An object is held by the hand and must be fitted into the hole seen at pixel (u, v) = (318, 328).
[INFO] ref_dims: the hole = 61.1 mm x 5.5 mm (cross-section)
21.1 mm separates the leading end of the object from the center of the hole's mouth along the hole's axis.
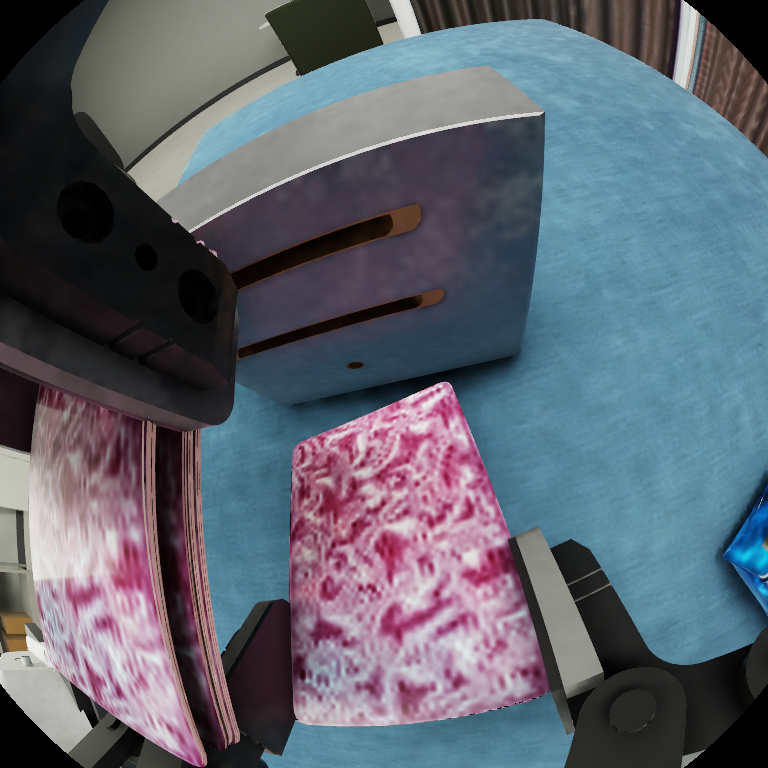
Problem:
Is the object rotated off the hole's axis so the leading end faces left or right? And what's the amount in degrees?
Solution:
1° right

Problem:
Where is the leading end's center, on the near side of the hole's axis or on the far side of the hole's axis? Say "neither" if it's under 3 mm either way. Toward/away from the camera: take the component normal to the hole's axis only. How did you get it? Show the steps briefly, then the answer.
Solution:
Leading end at (365, 418), hole at (318, 328)
Gap along the axis ≈ 21.1 mm
Pushed straight in, it lands at (359, 359)
Its miss has a component of 33.5 px to the far side
Scale that way ≈ 1.52 px/mm
Offset = 33.5 / 1.52 = 22.0 mm
=> Far side

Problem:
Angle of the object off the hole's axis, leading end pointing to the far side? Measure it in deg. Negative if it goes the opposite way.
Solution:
+28

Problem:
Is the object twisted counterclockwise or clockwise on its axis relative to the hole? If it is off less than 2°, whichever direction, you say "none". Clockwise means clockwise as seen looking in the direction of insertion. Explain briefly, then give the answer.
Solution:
Across its leading end, its midline runs from (292, 448) to (448, 382)
Matched to the hole, that would run from (288, 444) to (450, 387)
So it's rolled about 4° counterclockwise
=> Counterclockwise
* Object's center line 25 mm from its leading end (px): (373, 483)
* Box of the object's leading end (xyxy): [294, 379, 447, 450]
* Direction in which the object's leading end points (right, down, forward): [-0.13, -0.65, 0.75]
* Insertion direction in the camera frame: [-0.12, -0.93, 0.36]
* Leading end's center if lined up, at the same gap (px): (321, 398)
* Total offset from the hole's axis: 25.2 mm
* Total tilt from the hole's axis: 28°
